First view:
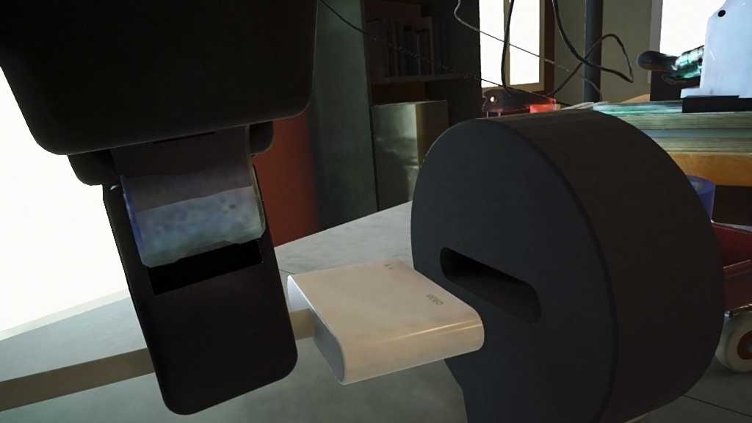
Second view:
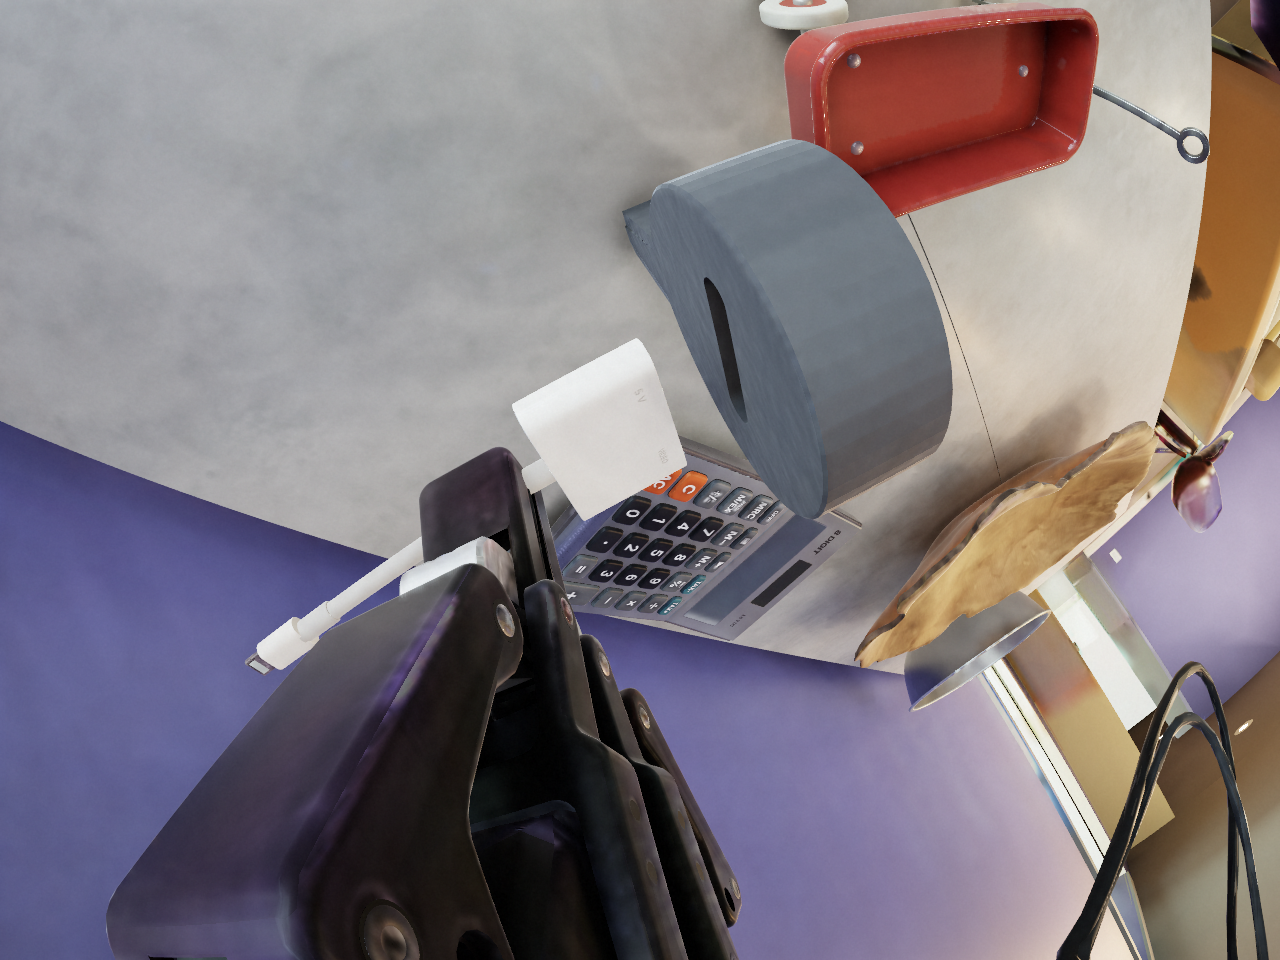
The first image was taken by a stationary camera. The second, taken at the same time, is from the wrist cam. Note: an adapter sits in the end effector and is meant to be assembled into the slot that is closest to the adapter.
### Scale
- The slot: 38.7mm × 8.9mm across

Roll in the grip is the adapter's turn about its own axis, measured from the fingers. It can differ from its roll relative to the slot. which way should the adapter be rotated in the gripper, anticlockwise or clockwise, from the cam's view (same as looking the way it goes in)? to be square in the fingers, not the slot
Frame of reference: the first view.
anticlockwise

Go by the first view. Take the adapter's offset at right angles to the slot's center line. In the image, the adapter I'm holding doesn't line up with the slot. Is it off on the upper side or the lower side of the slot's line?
lower

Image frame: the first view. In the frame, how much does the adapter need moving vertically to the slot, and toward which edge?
0.7 mm, toward the top edge

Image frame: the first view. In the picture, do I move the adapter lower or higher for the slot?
Move it higher in the picture.

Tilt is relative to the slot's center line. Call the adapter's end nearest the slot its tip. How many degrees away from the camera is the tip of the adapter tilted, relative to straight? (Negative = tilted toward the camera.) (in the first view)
2°

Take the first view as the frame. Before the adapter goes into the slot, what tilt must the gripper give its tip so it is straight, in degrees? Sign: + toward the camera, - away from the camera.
+2°

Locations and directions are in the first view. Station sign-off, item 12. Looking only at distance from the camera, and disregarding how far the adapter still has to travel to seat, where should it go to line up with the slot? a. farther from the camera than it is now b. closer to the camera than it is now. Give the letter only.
a

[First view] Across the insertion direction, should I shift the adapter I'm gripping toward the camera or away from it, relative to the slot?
I should shift it away from the camera.

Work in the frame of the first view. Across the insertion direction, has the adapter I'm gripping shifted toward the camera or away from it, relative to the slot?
It has shifted toward the camera.

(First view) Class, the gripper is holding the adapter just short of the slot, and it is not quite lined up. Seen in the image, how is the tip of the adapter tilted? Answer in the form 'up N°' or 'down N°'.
down 2°

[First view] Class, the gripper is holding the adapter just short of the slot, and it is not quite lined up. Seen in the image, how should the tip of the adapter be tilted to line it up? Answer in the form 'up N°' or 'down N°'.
up 2°

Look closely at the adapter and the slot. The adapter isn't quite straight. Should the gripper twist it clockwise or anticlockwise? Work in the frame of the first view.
anticlockwise

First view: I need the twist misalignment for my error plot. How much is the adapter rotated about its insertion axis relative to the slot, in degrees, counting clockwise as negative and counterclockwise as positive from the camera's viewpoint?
-3°
